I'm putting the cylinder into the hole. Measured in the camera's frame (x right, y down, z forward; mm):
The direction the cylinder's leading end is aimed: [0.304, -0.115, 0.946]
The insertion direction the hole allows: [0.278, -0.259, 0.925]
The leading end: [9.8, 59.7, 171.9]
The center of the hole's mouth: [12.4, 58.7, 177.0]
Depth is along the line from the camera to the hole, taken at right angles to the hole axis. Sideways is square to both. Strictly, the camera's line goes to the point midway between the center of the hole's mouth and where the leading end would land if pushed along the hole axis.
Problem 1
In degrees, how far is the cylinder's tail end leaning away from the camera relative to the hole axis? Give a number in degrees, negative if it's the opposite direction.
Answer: -7
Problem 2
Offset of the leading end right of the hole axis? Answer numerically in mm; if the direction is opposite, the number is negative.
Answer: -1.1
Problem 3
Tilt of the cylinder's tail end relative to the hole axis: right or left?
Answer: Left
